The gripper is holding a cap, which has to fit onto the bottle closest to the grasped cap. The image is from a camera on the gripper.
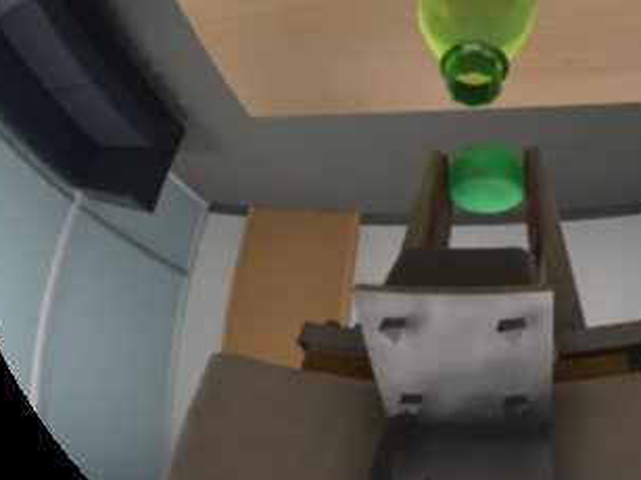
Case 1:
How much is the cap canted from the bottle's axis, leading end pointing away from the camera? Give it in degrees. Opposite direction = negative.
+3
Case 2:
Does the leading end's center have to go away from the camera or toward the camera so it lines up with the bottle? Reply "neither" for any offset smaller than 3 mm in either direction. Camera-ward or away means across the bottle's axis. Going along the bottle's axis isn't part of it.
toward
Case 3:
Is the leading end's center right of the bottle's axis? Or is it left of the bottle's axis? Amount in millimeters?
right, 5.6 mm
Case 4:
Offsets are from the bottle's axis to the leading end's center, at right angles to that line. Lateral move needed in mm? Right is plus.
-5.6 mm
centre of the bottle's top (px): (473, 89)
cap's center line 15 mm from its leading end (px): (486, 196)
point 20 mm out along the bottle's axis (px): (473, 126)
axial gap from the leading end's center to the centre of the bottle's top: 32.1 mm
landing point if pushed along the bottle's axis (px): (486, 104)
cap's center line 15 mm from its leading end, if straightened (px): (487, 197)
